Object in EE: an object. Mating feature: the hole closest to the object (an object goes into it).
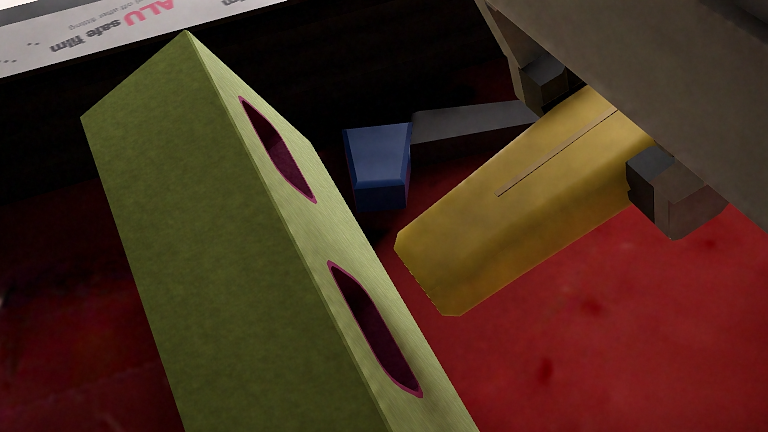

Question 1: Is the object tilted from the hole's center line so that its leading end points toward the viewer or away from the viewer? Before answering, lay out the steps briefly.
If it were straight, the object would be seen about 81° from end-on
It's seen about 91° from end-on
Its tail end leans 91 - 81 = 10° away from the viewer, so its leading end points toward the viewer
So: toward

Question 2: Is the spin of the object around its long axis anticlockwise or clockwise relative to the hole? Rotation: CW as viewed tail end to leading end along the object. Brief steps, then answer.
Across its leading end, its midline runs from (396, 253) to (438, 311)
Matched to the hole, that would run from (392, 248) to (442, 317)
So it's rolled about 13° clockwise
So: clockwise

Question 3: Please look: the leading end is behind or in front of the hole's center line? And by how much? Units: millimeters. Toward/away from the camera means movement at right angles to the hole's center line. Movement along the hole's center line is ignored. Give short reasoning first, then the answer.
Leading end at (416, 281), hole at (374, 327)
Gap along the axis ≈ 12.1 mm
Pushed straight in, it lands at (378, 309)
Its miss has a component of 13.6 px away from the viewer
Scale that way ≈ 0.92 px/mm
Offset = 13.6 / 0.92 = 14.8 mm
So: behind, 14.8 mm
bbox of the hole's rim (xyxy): [331, 266, 418, 391]
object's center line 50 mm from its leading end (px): (580, 164)
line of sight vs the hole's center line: 77°
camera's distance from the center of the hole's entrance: 18.5 cm
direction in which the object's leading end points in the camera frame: [-0.81, 0.58, -0.02]
